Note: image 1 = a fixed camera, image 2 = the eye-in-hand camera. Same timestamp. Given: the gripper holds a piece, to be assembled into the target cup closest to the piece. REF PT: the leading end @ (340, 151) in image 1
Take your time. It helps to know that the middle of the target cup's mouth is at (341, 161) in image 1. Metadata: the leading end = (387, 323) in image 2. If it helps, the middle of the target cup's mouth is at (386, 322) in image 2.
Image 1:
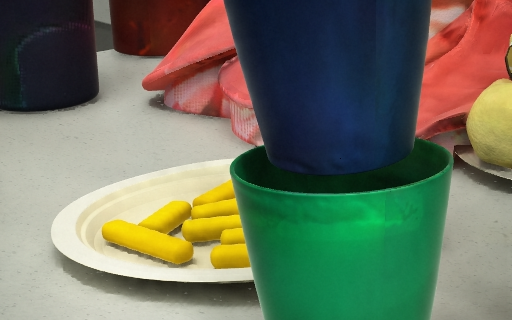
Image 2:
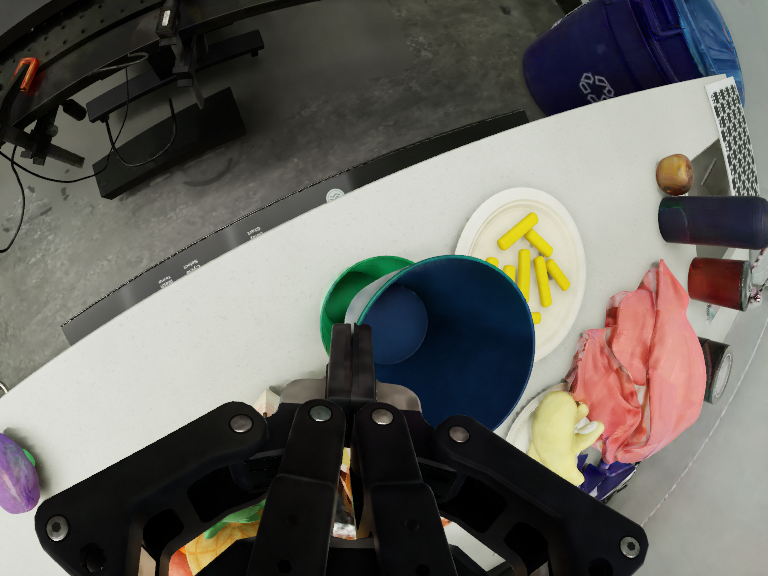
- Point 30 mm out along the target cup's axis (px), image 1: (337, 78)
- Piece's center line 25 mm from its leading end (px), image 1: (335, 83)
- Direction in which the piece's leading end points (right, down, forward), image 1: [0.09, 0.94, 0.32]
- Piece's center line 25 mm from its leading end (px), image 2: (401, 332)
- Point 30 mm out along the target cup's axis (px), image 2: (405, 334)
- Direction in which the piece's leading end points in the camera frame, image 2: [-0.28, -0.08, 0.96]
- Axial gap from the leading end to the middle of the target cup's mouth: 3.6 mm
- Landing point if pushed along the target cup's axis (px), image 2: (385, 322)
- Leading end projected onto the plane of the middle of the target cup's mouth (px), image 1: (341, 161)
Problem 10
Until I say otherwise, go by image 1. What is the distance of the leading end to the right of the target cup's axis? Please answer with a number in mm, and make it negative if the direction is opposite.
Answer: 0.0
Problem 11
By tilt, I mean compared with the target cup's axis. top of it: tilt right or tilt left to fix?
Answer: right
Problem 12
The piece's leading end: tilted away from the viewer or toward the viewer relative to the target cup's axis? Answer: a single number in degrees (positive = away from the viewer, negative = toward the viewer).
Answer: 3
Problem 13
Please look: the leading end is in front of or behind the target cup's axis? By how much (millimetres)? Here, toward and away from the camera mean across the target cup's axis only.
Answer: 0.3 mm in front
